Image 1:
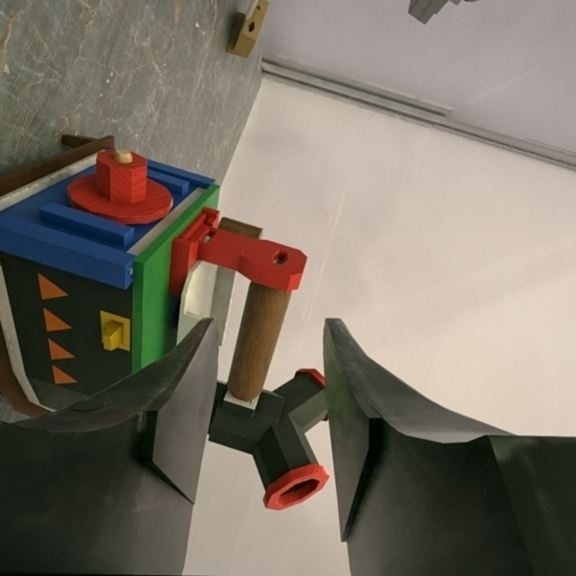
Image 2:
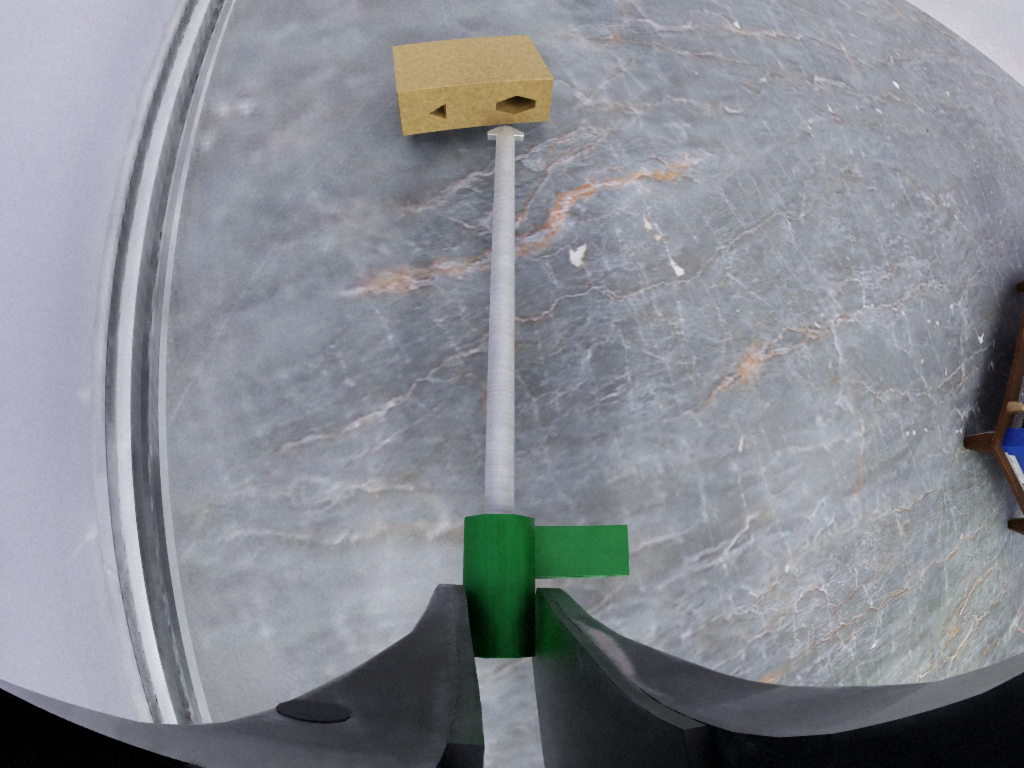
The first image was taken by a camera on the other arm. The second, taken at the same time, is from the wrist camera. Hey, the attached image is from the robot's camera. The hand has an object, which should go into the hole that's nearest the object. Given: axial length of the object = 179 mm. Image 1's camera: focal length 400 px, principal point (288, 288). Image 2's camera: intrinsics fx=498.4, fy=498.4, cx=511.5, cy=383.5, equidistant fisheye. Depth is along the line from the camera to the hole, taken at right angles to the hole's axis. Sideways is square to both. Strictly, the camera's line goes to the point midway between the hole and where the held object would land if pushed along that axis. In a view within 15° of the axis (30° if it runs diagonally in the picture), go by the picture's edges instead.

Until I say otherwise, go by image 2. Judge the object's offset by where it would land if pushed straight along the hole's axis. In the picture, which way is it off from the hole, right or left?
left
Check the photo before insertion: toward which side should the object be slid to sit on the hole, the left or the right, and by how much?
The right, 7.2 mm
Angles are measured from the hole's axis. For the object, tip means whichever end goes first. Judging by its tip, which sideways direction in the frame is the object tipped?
Right
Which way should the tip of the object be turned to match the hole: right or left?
Left
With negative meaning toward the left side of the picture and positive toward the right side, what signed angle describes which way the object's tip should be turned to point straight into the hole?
-12°
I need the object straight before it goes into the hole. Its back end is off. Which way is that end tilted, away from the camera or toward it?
Toward the camera.
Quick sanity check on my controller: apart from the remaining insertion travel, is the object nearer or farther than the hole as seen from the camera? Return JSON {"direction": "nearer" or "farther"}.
{"direction": "farther"}
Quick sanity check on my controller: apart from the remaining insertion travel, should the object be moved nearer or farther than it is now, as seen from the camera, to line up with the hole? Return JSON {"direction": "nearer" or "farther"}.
{"direction": "nearer"}
